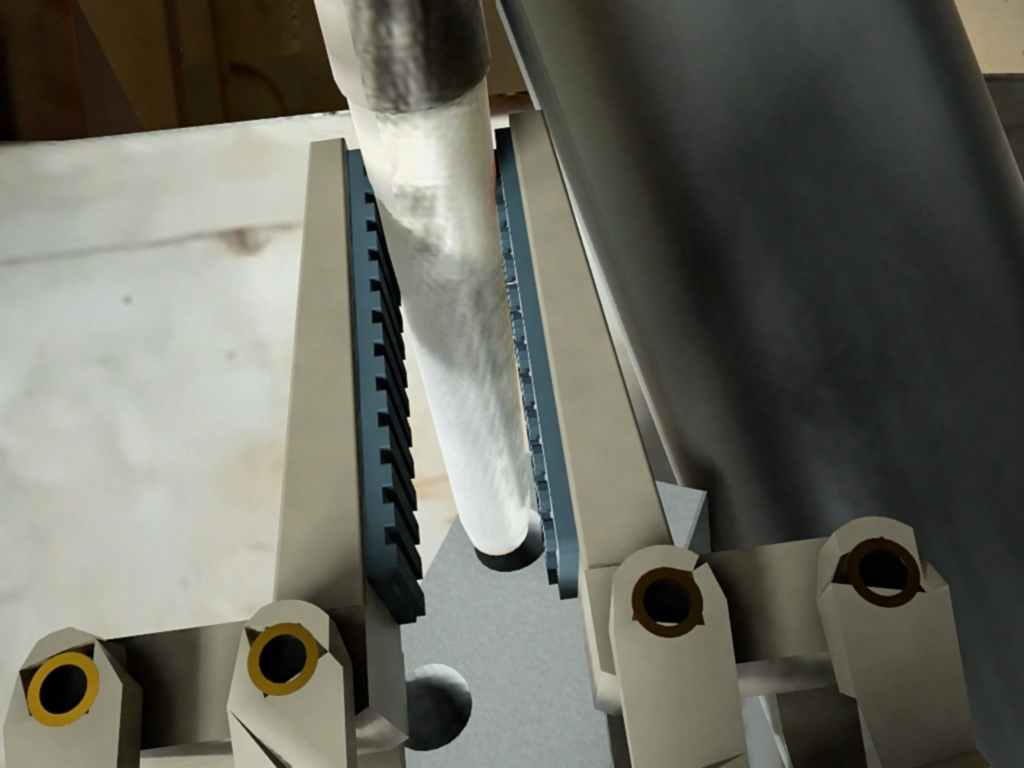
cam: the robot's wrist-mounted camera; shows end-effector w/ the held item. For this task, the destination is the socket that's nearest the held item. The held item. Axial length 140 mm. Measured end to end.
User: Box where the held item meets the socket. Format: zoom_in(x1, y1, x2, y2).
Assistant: zoom_in(190, 288, 670, 768)
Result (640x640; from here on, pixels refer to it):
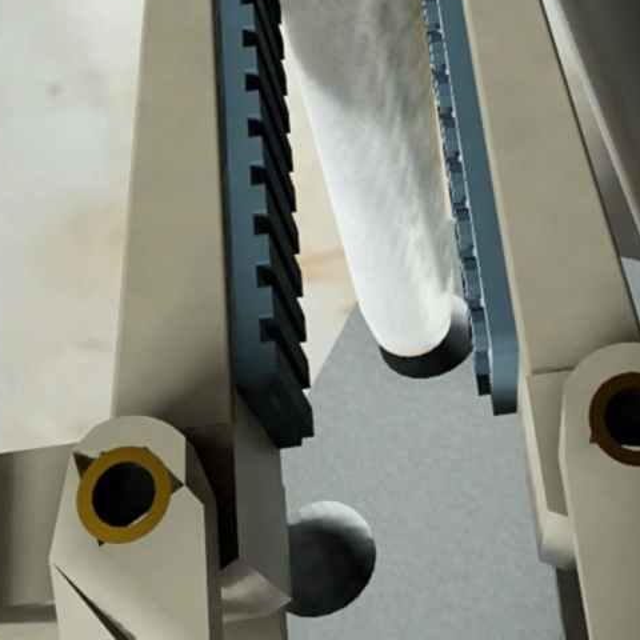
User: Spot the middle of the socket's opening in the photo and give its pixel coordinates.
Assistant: (426, 332)
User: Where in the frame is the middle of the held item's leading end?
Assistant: (410, 320)
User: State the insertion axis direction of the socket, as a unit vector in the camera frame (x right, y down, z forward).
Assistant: [0.19, 0.68, 0.71]
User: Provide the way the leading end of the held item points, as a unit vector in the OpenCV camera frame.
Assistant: [0.07, 0.57, 0.82]
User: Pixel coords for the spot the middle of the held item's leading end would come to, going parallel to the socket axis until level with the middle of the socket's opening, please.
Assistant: (431, 379)
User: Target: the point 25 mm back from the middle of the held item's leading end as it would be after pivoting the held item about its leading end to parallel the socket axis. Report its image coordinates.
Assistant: (375, 222)
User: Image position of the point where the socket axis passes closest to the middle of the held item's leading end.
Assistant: (406, 273)
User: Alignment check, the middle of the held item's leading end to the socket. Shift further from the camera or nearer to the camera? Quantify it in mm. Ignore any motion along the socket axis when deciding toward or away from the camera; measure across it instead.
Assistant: 9 mm further
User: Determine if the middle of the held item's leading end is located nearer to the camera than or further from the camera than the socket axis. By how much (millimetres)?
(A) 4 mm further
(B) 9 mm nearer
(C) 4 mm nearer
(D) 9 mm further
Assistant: B
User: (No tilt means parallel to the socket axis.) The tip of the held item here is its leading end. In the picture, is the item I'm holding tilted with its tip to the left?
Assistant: Yes
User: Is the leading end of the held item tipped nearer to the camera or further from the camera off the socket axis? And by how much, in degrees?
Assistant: 11° further
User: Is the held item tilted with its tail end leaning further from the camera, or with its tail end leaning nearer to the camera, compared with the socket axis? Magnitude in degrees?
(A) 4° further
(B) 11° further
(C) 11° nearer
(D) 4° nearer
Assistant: C
